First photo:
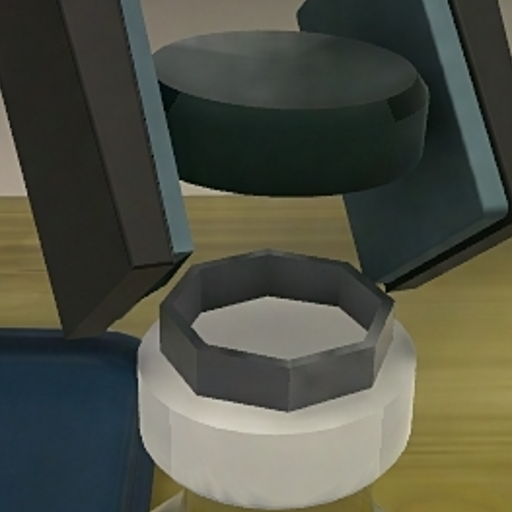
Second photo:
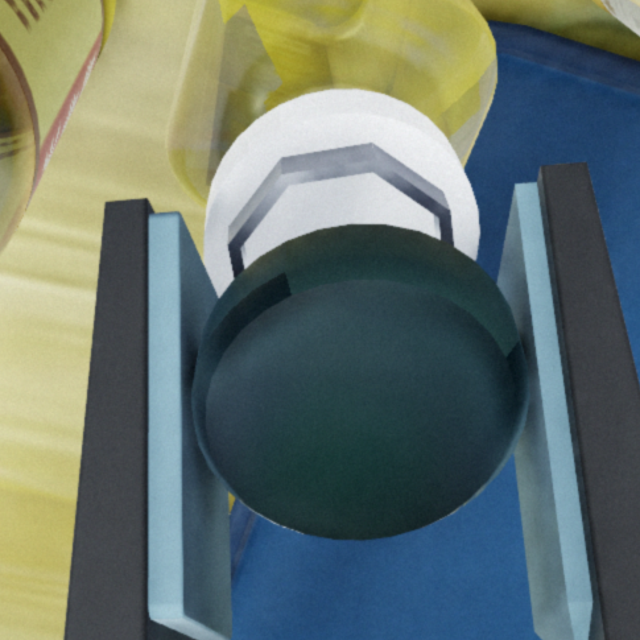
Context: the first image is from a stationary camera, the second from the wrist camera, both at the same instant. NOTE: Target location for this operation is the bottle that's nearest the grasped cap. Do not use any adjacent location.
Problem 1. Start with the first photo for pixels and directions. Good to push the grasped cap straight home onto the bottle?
Not yet. Swing the grasped cap's rear end 3 degrees left, pivoting on its leading end. Move the grasped cap 1.8 mm toward the camera. Then push it straight on.
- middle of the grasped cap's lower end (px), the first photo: [275, 144]
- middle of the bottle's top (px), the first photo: [277, 302]
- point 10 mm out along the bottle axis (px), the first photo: [279, 224]
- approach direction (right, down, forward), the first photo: [0.00, 0.91, 0.42]
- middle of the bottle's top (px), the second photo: [344, 269]
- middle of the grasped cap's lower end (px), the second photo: [357, 369]
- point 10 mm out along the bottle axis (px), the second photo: [350, 310]
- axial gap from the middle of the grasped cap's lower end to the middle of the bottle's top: 19.0 mm
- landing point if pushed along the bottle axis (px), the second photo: [345, 285]
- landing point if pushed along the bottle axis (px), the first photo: [271, 294]
